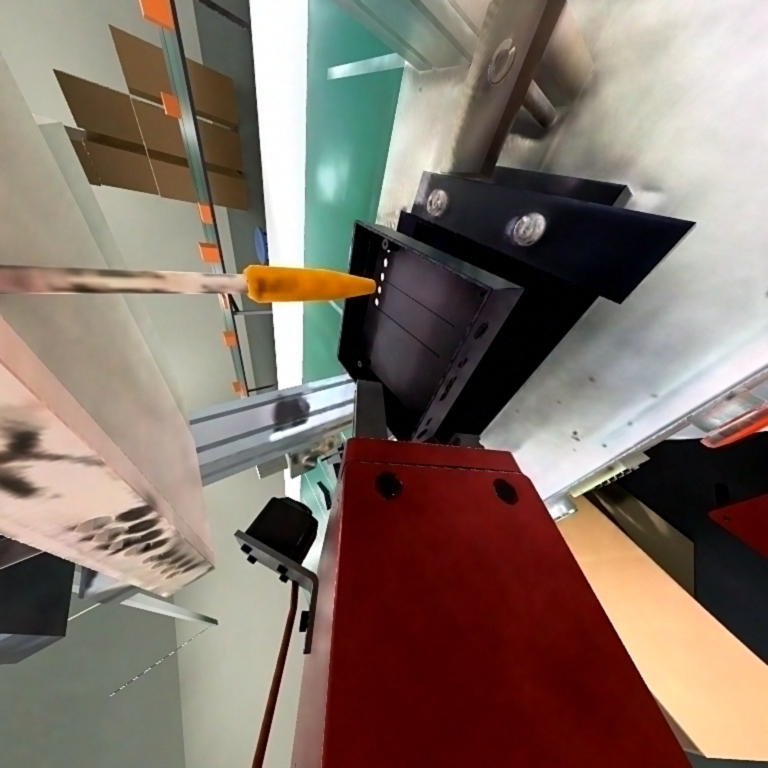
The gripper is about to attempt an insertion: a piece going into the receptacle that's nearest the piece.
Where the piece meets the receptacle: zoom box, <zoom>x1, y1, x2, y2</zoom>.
<zoom>270, 150, 640, 520</zoom>
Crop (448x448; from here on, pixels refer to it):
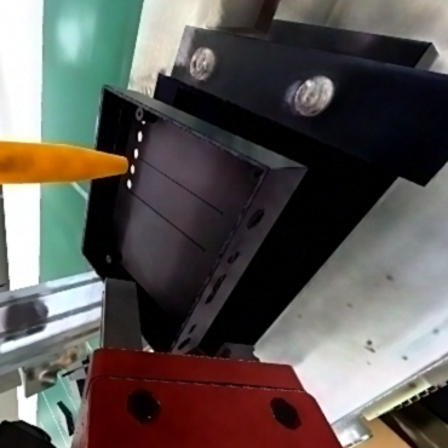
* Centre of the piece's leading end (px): (168,223)
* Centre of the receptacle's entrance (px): (205,215)
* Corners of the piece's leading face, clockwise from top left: (136,90), (309,167), (197,346), (105,247)
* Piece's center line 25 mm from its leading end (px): (134,228)
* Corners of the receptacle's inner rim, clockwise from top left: (178,86), (361,158), (230,335), (134,241)
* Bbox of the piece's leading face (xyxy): [105, 90, 309, 346]
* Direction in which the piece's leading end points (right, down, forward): [0.78, -0.24, 0.58]
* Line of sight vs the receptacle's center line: 39 degrees
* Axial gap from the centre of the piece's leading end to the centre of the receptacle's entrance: 25.8 mm
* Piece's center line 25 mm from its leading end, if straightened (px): (134,228)

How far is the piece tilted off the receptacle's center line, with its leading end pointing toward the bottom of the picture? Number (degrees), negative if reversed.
-1

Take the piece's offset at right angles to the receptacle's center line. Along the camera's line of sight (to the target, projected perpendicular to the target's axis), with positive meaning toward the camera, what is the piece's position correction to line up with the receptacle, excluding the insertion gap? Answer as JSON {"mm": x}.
{"mm": 6.6}

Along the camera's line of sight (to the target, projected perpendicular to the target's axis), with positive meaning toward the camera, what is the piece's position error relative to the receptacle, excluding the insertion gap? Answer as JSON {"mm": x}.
{"mm": -6.6}

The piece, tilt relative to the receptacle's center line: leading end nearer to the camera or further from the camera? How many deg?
Further, 1 degree
